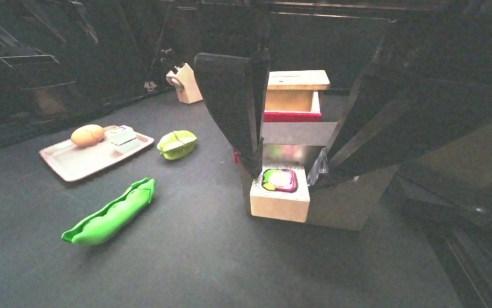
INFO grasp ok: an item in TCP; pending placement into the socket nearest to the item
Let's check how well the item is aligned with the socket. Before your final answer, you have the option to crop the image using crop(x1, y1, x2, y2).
crop(240, 130, 350, 240)
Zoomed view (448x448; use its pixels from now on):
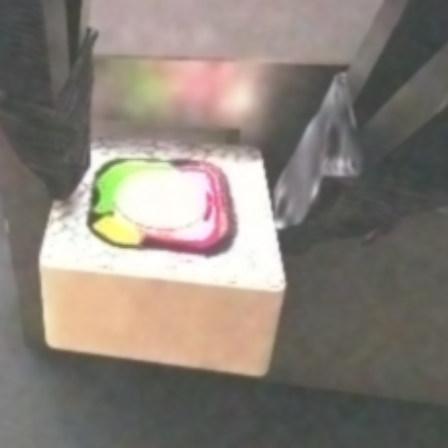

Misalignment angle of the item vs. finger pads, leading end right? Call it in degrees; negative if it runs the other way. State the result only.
-4

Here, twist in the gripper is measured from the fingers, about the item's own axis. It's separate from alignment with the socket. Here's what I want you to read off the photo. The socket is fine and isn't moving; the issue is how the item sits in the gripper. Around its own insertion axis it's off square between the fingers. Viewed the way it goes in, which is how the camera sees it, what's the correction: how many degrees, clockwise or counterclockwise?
9 degrees clockwise

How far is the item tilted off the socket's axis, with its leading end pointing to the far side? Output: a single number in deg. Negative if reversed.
4

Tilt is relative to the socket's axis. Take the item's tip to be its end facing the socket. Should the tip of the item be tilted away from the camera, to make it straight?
No

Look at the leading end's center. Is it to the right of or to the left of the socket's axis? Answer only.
Right

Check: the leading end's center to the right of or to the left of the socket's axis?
Right

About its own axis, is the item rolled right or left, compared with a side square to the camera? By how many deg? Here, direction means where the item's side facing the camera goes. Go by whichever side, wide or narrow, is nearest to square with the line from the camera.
0°
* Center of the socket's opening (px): (138, 165)
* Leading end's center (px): (160, 180)
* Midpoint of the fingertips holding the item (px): (171, 214)
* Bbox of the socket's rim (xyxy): [44, 116, 241, 212]
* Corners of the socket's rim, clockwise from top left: (44, 116), (241, 126), (230, 212), (52, 198)
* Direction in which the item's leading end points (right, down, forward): [0.22, -0.52, 0.83]
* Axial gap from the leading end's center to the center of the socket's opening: 3 mm
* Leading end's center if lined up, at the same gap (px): (137, 174)
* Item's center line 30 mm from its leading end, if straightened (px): (154, 298)
